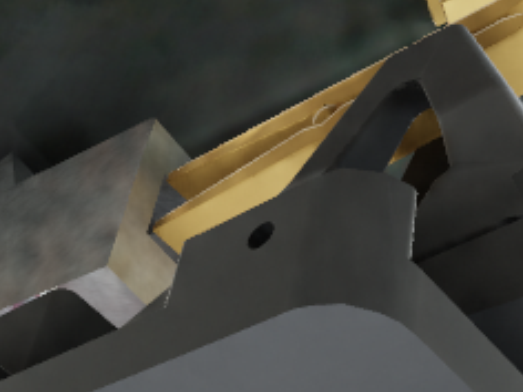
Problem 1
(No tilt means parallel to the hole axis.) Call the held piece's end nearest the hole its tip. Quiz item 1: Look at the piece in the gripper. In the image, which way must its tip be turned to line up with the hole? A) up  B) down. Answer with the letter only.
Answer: A
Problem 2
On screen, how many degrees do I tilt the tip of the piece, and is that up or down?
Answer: 4°, up
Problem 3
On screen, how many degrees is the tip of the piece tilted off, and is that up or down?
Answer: 4°, down
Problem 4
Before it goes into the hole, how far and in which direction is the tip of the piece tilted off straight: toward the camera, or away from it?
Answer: 3° away from the camera
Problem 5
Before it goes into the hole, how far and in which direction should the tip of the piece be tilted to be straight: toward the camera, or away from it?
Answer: 3° toward the camera
